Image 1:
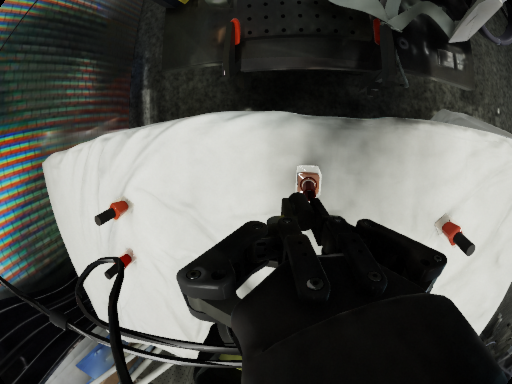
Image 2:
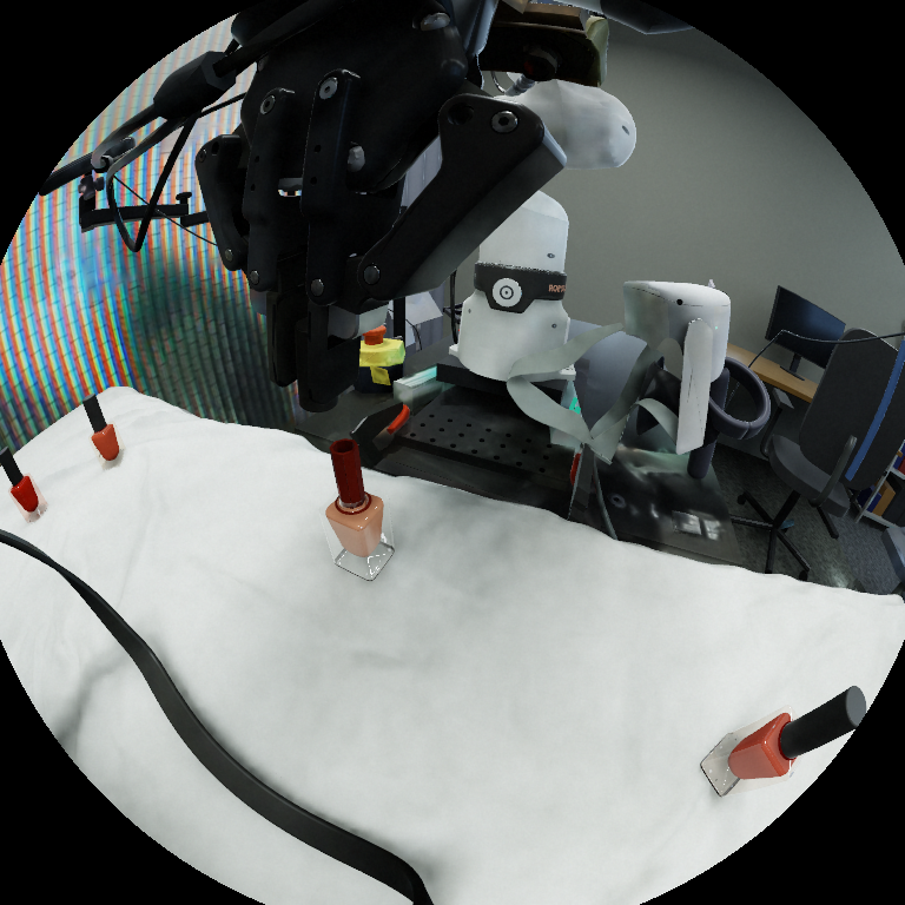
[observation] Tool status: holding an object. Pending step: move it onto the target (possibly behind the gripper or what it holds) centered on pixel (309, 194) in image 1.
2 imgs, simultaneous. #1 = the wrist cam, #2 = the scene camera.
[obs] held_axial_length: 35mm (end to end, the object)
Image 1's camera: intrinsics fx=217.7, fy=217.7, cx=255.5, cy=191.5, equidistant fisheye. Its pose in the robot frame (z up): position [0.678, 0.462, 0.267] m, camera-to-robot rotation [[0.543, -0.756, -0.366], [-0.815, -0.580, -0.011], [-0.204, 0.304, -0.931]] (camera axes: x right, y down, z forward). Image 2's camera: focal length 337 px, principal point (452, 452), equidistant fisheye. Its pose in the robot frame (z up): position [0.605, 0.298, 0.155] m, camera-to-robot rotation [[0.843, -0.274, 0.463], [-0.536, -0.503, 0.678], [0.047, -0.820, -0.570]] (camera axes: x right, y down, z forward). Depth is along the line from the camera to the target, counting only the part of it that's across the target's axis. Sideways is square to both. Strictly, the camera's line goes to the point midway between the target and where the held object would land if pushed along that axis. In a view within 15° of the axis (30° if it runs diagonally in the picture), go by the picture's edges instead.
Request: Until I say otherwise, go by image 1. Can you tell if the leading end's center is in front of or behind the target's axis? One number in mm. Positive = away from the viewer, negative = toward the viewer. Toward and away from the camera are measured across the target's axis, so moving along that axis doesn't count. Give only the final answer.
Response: -0.9

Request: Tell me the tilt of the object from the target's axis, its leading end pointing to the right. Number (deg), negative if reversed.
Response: -11.0

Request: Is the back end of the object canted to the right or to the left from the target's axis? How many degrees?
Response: right, 11.0°

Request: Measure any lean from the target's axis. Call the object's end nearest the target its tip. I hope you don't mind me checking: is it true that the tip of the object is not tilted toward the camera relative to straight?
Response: No

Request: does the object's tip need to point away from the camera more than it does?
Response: yes
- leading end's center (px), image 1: (297, 201)
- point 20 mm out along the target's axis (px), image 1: (310, 202)
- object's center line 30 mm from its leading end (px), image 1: (303, 218)
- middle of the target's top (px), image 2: (343, 446)
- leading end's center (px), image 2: (318, 401)
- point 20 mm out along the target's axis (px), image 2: (337, 404)
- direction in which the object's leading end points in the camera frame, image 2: [-0.20, 0.72, 0.66]
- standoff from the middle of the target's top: 19.4 mm
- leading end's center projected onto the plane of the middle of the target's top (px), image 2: (325, 440)
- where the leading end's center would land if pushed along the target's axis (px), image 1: (297, 194)

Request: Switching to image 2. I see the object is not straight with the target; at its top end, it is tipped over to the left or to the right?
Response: It is tipped to the right.

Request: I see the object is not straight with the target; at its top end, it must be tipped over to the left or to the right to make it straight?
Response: It must be tipped to the left.
